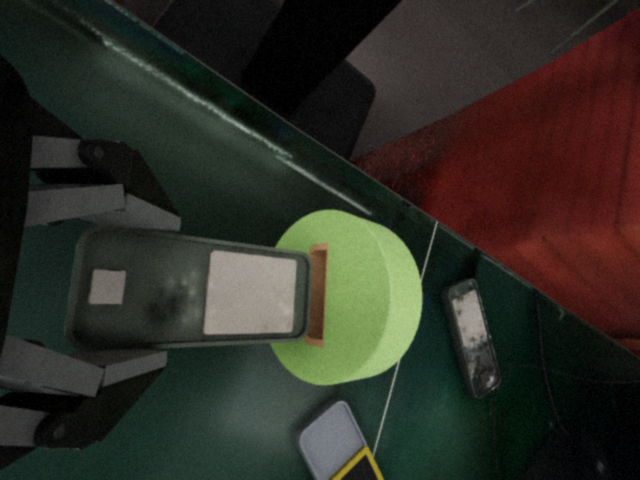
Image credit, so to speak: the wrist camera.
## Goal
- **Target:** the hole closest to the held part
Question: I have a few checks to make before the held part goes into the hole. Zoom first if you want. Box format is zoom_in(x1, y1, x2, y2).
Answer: zoom_in(0, 80, 390, 470)
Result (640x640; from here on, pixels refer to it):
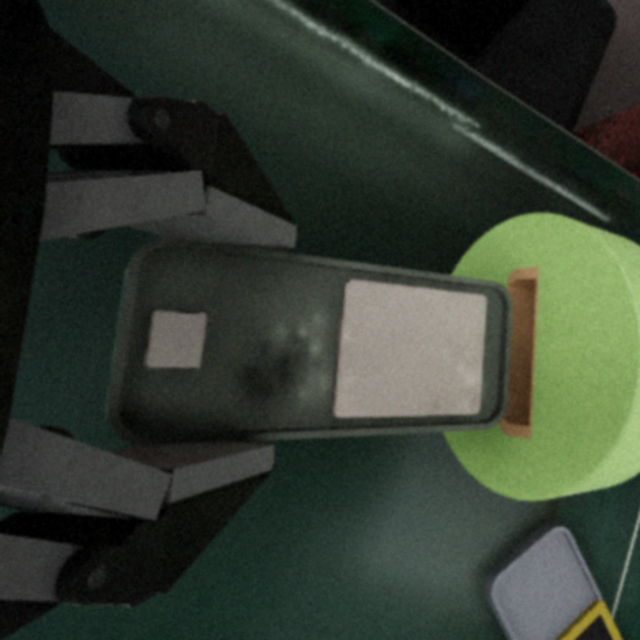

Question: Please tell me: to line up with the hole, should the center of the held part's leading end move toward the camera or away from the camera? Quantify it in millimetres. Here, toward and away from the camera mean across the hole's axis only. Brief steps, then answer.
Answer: Leading end at (500, 354), hole at (519, 350)
Gap along the axis ≈ 3.9 mm
Pushed straight in, it lands at (508, 354)
Its miss has a component of 10.3 px away from the camera
Scale that way ≈ 2.05 px/mm
Offset = 10.3 / 2.05 = 5.0 mm
=> toward, 5.0 mm

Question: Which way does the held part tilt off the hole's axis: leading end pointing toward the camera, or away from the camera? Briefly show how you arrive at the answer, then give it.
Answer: If it were straight, the held part would be seen about 44° from end-on
It's seen about 54° from end-on
Its back end leans 54 - 44 = 10° away from the camera, so its leading end points toward the camera
=> toward
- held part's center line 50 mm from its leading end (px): (368, 348)
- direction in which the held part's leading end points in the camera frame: [0.78, 0.13, 0.61]
